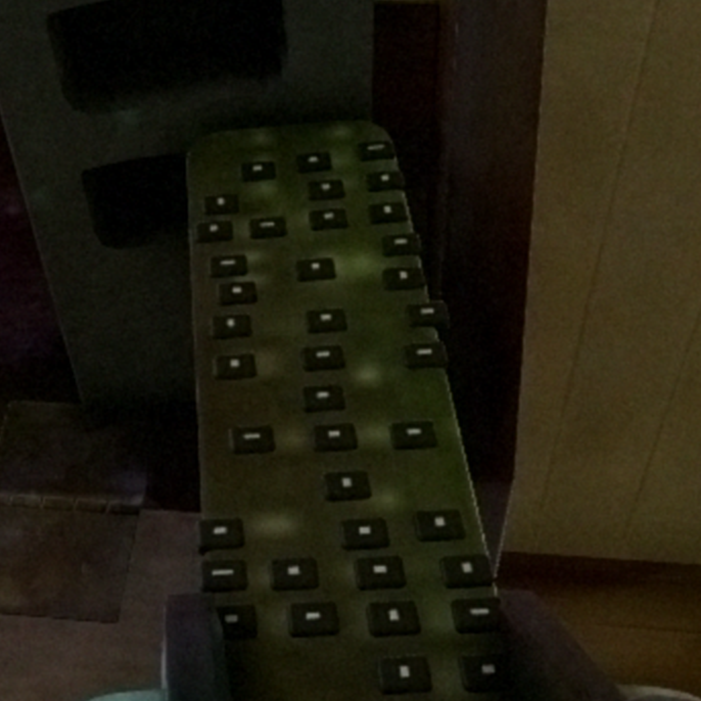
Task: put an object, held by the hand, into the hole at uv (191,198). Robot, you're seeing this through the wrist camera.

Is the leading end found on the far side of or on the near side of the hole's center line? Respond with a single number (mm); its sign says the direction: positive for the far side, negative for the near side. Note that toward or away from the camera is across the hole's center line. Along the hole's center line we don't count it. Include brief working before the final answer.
Leading end at [285, 158], hole at [191, 198]
Gap along the axis ≈ 2.1 mm
Pushed straight in, it lands at [285, 152]
Its miss has a component of 35.3 px to the near side
Scale that way ≈ 3.8 px/mm
Offset = 35.3 / 3.8 = 9.3 mm
Answer: -9.3

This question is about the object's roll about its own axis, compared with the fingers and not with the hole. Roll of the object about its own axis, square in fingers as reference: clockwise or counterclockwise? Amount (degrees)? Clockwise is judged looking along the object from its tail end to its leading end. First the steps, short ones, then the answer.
Across its leading end, its midline runs from [203, 166] to [368, 151]
Square in the fingers, that would run from [203, 158] to [367, 159]
So it's rolled about 7° counterclockwise
Answer: 7° counterclockwise

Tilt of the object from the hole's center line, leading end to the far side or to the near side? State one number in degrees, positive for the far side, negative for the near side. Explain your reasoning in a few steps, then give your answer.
Leading end at [285, 158]
50 mm back along its center line: [308, 327]
If it were straight, that would be at [308, 330]
The difference has a component of 3.0 px to the near side
At about 3.88 px/mm, that's 3.0 / 3.88 = 0.8 mm
Its tail end leans asin(0.8 / 50) = 1° that way, so its leading end points to the far side
Answer: 1

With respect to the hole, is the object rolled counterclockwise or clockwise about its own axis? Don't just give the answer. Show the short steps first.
Across its leading end, its midline runs from [203, 166] to [368, 151]
Matched to the hole, that would run from [204, 168] to [368, 149]
So it's rolled about 2° clockwise
Answer: clockwise

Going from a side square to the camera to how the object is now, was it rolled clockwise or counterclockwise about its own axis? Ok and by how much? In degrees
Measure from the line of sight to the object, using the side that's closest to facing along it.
5° clockwise

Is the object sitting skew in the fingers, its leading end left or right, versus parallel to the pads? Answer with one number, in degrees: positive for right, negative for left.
0

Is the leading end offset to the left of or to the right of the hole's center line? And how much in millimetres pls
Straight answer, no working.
20.7 mm right

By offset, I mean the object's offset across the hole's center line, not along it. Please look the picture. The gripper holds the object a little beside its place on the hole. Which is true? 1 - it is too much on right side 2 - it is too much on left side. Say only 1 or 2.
1

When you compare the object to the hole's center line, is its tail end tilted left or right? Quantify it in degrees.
0°

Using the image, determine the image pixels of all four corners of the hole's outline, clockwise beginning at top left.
[78, 165], [293, 139], [297, 229], [98, 251]

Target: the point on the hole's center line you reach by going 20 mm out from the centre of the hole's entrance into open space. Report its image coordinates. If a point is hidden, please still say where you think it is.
[194, 260]

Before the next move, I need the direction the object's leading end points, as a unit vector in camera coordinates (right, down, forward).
[-0.02, -0.78, 0.63]
